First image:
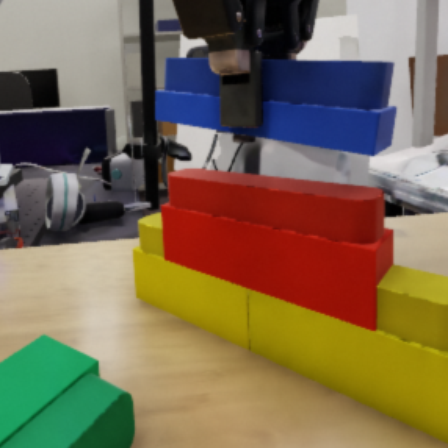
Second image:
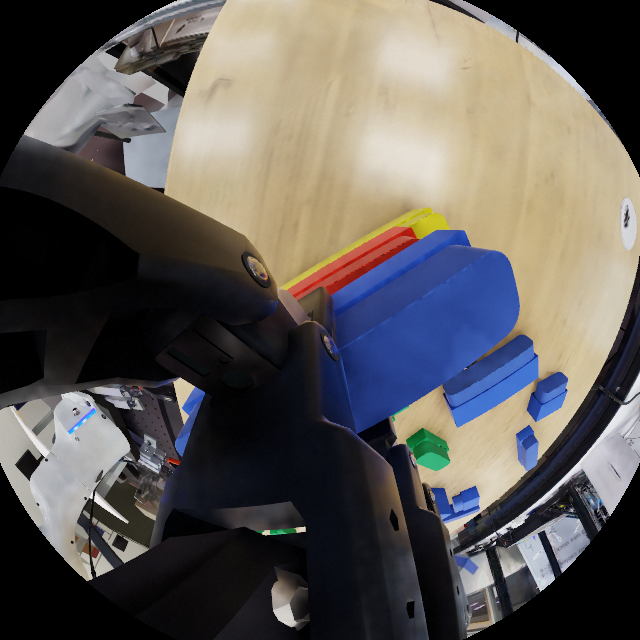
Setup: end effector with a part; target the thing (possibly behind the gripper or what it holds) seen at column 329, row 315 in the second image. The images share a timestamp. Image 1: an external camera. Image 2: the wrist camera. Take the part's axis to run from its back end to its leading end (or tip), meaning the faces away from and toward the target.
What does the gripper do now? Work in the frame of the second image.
Tilt the part's back end 6° left and 4° away from the camera, pivoting on its leading end. Move the part 0.7 mm right. Then slide it straight on.
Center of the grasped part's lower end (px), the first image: (255, 130)
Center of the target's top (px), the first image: (258, 180)
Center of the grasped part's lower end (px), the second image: (326, 342)
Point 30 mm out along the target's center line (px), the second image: (328, 343)
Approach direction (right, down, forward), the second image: [0.06, -0.39, 0.92]
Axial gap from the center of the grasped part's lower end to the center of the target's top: 28.5 mm
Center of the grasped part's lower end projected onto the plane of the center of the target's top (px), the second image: (328, 316)
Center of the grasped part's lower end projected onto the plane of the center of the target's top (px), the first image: (257, 180)
